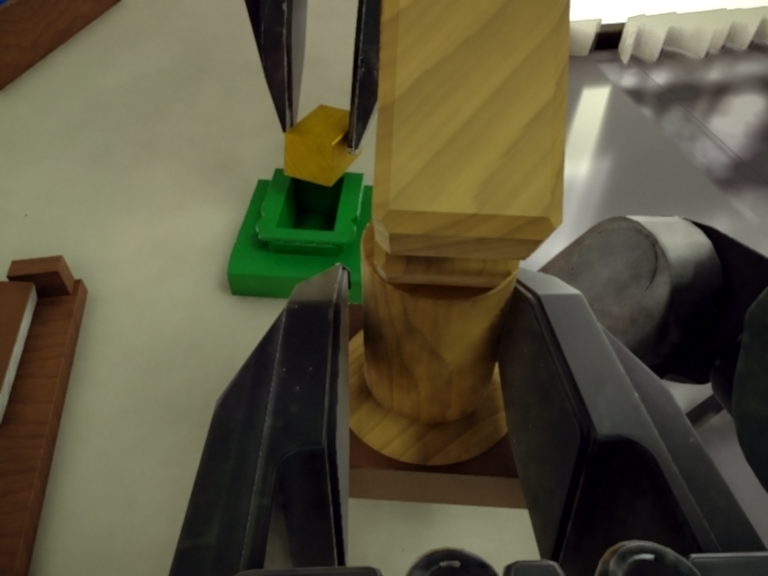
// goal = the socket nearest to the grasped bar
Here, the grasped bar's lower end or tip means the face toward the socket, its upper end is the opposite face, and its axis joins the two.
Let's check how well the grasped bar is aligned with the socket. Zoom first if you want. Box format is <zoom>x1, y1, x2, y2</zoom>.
<zoom>260, 100, 440, 280</zoom>
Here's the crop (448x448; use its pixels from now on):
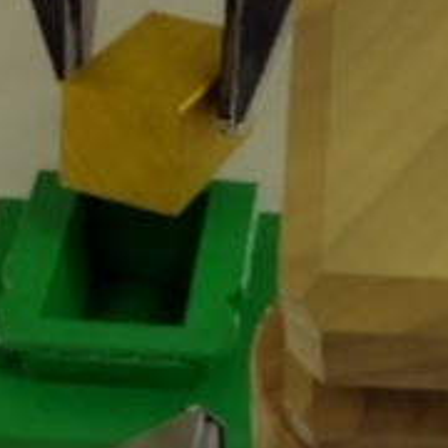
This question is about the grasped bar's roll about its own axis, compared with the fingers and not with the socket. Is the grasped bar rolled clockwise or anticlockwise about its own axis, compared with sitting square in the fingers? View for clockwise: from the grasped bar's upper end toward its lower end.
clockwise
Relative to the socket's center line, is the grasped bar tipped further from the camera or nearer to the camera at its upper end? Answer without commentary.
further
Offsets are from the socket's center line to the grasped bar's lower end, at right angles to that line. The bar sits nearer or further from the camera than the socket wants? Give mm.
Further, 10.6 mm.
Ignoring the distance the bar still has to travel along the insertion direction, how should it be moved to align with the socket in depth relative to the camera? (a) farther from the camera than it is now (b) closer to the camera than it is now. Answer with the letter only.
b
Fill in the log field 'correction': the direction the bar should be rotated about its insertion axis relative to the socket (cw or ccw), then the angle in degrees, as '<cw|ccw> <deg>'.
ccw 16
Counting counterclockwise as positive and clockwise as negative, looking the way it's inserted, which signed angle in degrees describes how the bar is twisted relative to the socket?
-16°
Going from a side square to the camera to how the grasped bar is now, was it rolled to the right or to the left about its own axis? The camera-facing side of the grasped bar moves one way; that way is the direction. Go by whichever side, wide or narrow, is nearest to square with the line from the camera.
left
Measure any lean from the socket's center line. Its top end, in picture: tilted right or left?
right
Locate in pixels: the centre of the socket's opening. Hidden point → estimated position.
[129, 252]
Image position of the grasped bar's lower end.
[160, 160]
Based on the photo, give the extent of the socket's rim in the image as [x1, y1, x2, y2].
[37, 184, 211, 328]
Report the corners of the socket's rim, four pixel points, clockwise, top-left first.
[79, 184], [211, 191], [184, 328], [37, 319]
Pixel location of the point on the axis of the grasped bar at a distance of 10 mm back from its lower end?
[163, 87]
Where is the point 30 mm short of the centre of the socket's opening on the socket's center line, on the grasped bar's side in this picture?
[109, 36]
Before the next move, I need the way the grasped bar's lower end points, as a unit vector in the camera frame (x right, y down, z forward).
[-0.10, 0.78, 0.62]
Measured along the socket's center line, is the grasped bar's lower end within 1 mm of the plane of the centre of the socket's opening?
no
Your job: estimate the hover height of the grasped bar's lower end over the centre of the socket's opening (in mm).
6.1
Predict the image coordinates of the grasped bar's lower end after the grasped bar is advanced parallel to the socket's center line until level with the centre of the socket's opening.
[162, 200]
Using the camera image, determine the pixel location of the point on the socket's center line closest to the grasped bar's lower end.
[125, 212]
